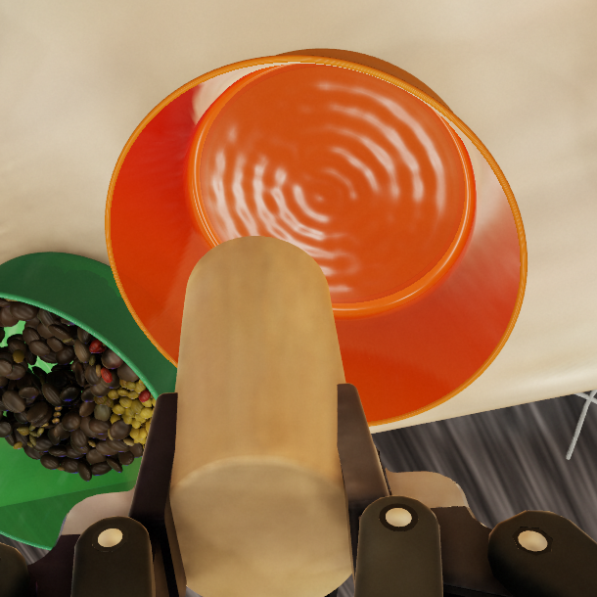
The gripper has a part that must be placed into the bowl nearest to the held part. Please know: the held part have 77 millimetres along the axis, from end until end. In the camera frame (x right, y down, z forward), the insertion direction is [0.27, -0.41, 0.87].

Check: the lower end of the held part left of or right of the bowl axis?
Left

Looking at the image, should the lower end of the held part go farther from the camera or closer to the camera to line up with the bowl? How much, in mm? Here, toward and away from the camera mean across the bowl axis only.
3.4 mm closer

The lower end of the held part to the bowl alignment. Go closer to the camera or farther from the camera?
Closer

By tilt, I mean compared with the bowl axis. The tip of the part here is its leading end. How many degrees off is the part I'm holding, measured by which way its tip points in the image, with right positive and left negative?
-12°

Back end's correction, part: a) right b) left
b

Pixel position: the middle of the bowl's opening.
(302, 262)

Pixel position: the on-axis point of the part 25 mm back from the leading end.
(256, 355)

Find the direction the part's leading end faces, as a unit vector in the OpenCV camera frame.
[0.05, -0.43, 0.90]

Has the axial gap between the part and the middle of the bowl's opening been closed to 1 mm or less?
No

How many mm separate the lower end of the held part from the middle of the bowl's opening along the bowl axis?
18.7 mm

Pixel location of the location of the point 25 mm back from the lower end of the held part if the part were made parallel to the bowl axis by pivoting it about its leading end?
(233, 353)

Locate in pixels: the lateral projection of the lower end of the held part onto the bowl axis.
(289, 298)

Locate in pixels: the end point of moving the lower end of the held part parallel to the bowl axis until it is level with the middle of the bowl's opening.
(272, 261)
